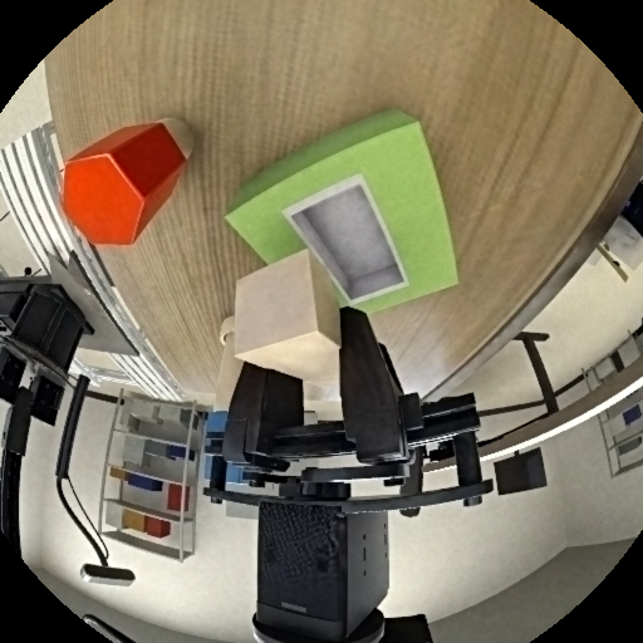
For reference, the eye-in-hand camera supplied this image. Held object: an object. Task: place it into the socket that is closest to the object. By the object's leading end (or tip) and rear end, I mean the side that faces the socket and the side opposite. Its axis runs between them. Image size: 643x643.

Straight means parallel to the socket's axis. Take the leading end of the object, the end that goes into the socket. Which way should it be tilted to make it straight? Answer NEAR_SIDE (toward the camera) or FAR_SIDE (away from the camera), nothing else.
FAR_SIDE
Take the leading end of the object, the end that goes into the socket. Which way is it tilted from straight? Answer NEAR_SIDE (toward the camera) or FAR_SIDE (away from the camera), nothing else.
NEAR_SIDE
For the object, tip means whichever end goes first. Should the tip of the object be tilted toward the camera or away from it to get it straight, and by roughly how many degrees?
Away from the camera, 10°
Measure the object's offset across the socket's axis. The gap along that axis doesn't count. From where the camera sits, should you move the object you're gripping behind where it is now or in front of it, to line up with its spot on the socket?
Behind
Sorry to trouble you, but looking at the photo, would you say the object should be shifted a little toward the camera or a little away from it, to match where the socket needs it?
away
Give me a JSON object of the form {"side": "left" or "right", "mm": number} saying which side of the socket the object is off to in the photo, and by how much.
{"side": "left", "mm": 21.4}
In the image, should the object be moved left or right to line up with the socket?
Right
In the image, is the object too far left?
Yes
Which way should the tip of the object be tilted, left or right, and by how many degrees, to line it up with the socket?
Right, 4 degrees
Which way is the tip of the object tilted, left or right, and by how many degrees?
Left, 4 degrees
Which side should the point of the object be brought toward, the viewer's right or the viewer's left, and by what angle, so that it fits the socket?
The viewer's right, 4°
